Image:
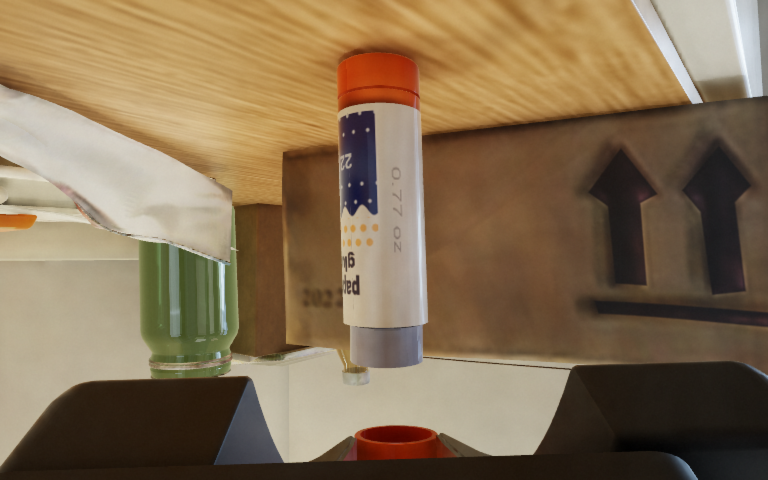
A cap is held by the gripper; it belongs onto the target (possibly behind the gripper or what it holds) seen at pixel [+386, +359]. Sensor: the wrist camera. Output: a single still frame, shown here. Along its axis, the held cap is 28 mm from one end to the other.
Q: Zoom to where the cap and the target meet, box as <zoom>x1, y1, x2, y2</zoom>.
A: <zoom>310, 320, 470, 480</zoom>
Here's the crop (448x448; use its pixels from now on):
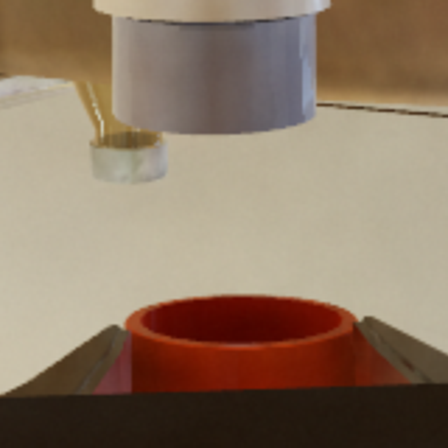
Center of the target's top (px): (214, 111)
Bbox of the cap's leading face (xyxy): [124, 293, 358, 347]
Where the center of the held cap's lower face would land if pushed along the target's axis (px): (238, 92)

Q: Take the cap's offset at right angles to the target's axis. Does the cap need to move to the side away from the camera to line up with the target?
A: No

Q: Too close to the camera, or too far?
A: Too far.
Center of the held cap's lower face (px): (241, 318)
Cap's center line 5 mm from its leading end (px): (241, 364)
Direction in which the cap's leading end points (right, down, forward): [-0.01, -0.99, 0.17]
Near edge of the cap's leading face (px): (242, 347)

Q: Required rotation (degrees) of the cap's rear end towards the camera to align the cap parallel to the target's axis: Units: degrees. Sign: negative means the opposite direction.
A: -8

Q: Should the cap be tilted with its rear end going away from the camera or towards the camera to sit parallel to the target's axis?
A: Away
